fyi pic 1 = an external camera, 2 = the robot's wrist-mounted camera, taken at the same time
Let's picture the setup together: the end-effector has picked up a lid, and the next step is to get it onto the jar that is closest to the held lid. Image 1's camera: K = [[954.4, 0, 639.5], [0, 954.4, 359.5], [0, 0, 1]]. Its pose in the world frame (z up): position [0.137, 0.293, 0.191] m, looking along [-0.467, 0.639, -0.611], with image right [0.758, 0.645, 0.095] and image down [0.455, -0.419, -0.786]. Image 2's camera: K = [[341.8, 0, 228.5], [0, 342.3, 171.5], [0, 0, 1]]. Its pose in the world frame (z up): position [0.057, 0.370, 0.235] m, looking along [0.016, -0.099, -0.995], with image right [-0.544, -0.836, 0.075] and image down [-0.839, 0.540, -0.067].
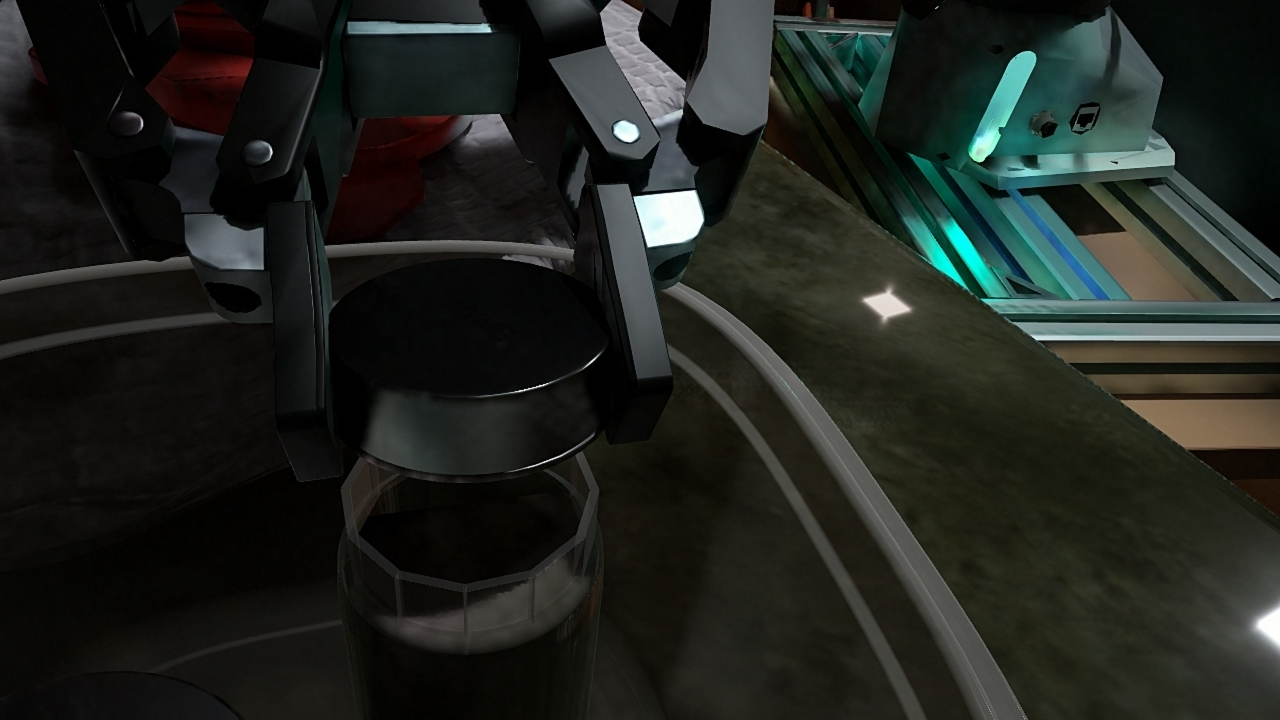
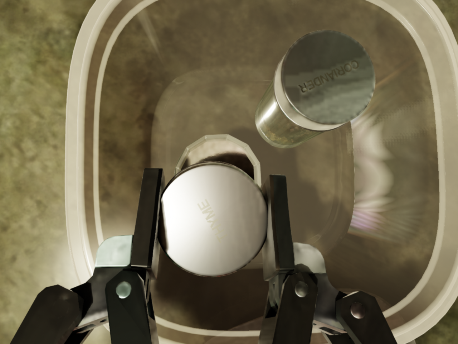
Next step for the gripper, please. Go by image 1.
Tilt the lid's top 6.5° towards the camera, pivoting on its bottom. Move the lid 1 mm left and 16 mm towards the camera. Then push it straight on.
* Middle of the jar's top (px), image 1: (472, 489)
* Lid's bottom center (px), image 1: (475, 395)
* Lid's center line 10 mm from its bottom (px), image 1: (473, 341)
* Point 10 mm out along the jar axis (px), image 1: (471, 439)
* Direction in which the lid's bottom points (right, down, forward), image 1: [-0.06, 0.85, 0.52]
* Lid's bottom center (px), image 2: (212, 214)
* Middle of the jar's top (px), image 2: (218, 176)
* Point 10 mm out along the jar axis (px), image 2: (219, 175)
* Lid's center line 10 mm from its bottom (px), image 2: (212, 218)
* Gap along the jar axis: 4 mm
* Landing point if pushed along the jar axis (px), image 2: (211, 213)
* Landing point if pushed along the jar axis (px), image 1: (475, 416)
